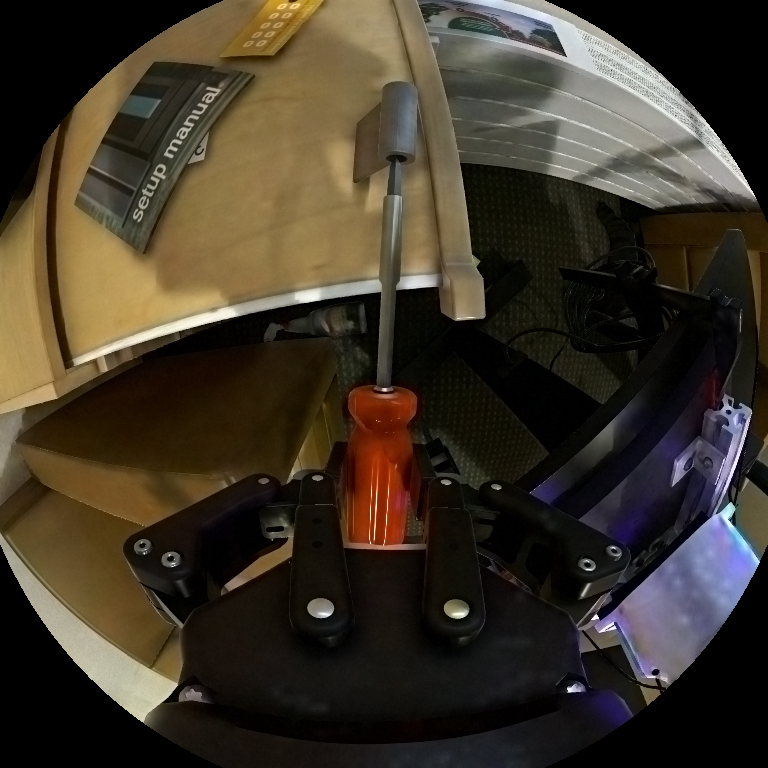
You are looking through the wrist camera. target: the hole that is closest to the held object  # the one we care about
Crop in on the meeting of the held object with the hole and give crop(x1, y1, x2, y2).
crop(350, 130, 450, 230)
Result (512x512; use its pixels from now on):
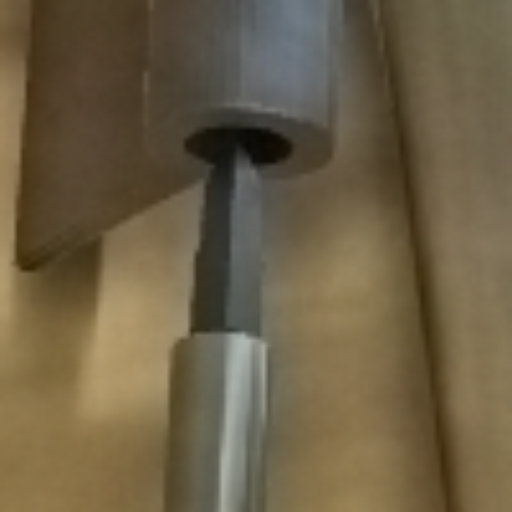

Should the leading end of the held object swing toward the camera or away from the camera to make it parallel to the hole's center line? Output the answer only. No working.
toward

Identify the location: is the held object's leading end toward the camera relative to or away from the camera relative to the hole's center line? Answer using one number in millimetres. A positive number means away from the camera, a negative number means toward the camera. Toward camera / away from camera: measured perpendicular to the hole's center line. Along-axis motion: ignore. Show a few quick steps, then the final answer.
Leading end at [234, 150], hole at [239, 147]
Gap along the axis ≈ 1.8 mm
Pushed straight in, it lands at [235, 133]
Its miss has a component of 13.6 px toward the camera
Scale that way ≈ 4.27 px/mm
Offset = 13.6 / 4.27 = 3.2 mm
So: -3.2
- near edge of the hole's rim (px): [240, 125]
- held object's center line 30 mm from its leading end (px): [218, 439]
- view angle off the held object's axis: 57°
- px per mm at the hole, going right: 11.2
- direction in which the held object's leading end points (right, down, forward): [0.05, -0.98, -0.21]
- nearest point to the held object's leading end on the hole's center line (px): [238, 163]
